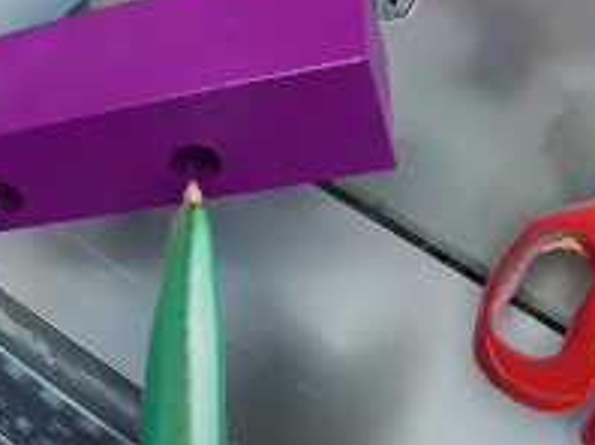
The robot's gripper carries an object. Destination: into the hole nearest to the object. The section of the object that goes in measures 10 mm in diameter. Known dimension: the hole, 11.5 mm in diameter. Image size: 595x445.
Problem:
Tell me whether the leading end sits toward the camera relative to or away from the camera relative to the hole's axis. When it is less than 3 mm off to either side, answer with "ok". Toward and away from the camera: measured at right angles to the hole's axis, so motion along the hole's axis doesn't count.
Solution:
away

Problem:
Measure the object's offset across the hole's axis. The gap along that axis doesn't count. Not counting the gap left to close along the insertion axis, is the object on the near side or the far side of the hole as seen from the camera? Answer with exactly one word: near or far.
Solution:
far

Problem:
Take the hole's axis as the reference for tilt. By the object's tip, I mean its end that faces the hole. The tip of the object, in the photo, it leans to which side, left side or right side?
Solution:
left

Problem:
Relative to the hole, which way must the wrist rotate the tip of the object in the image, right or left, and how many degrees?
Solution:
Right, 5 degrees

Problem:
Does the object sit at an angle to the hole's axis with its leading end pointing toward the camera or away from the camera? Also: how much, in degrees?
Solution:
toward, 7°

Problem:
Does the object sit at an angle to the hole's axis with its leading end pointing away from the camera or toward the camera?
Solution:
toward

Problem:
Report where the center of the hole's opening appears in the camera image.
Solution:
(195, 163)

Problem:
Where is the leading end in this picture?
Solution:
(193, 181)

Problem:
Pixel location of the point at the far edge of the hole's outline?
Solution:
(193, 180)

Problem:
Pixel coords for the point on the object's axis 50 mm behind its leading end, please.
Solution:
(184, 401)

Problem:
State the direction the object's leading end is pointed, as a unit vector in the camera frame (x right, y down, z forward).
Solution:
[0.00, -0.82, 0.57]

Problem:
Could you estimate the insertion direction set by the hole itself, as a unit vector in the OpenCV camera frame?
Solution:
[0.06, -0.74, 0.67]

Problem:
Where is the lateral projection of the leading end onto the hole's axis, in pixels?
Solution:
(194, 170)

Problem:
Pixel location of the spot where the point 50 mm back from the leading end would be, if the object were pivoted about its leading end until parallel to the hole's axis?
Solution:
(164, 387)

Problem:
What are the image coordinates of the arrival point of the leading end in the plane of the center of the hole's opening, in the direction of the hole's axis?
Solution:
(194, 174)
